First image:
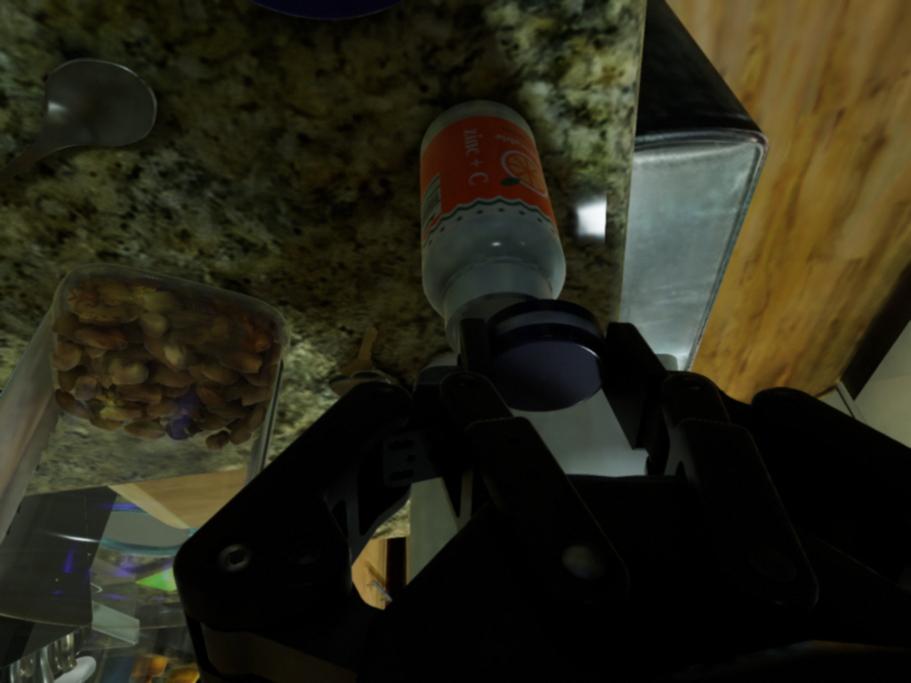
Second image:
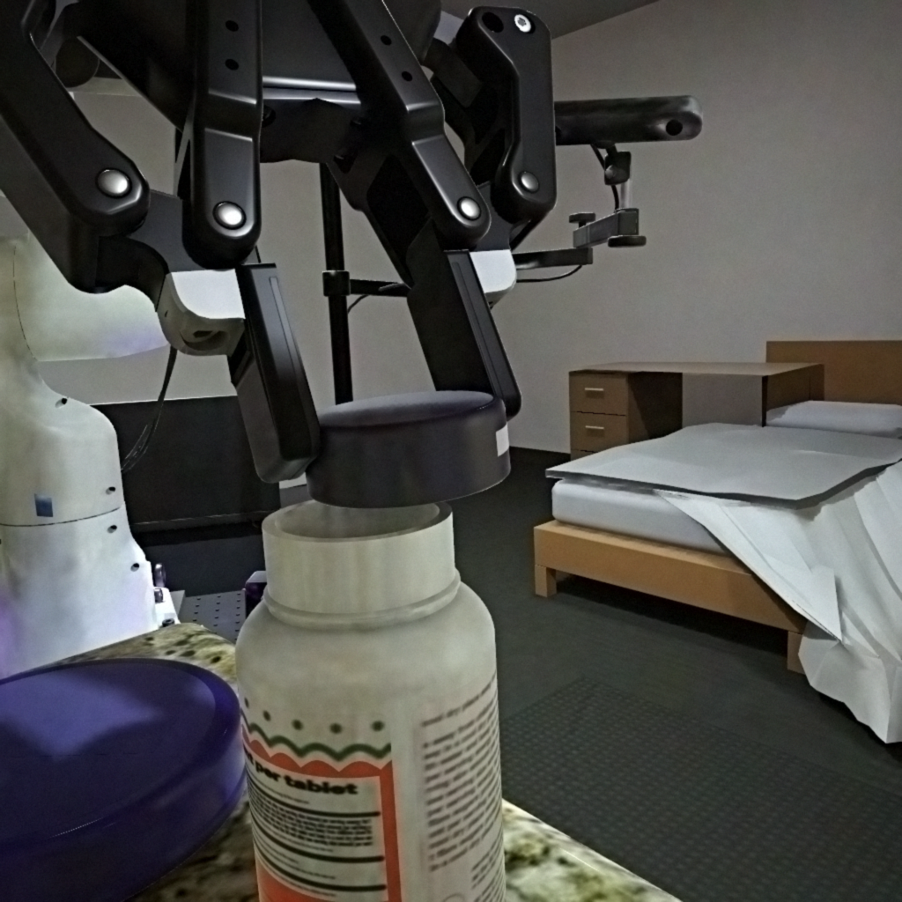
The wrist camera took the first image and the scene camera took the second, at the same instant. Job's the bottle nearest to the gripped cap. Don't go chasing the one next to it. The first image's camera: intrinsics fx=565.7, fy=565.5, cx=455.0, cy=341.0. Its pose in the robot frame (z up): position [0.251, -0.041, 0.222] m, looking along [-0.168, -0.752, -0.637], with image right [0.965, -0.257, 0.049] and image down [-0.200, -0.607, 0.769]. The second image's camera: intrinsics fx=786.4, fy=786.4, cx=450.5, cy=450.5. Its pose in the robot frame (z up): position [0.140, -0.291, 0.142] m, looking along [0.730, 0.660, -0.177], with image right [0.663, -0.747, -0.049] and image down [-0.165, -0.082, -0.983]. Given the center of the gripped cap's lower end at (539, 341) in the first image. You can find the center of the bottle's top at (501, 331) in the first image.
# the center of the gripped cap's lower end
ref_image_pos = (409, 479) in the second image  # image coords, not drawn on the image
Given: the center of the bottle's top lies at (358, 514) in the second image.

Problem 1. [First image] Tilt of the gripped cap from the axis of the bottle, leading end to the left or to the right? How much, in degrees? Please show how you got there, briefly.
Leading end at (539, 341)
10 mm back along its center line: (542, 366)
If it were straight, that would be at (544, 366)
The difference has a component of 2.0 px to the left
At about 3.3 px/mm, that's 2.0 / 3.3 = 0.6 mm
Its tail end leans asin(0.6 / 10) = 3° that way, so its leading end points to the right
=> 3° right
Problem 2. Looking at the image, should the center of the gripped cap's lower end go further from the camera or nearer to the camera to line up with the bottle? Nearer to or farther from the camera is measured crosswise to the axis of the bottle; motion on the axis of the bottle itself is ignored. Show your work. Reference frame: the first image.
The first image: leading end at (539, 341), bottle at (501, 331)
The second image: leading end at (409, 479), bottle at (358, 514)
Let g be the gap along the axis, d the offset away from the first image's camera, and s the offset to the right in the first image
s ≈ 11.6 mm
In the first image it looks 4.9 mm out along the axis: 0.76 g + 0.64 d - 0.03 s = 4.9
In the second image it looks 6.0 mm out along the axis: 0.97 g - 0.2 d + 0.15 s = 6.0
Solving: g = 4.9 mm, d = 2.4 mm
=> Nearer
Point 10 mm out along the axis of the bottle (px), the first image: (504, 355)
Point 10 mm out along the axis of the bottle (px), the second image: (354, 463)
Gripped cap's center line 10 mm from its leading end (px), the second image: (404, 430)
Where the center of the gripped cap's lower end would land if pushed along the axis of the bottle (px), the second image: (411, 503)
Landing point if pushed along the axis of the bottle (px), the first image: (537, 329)
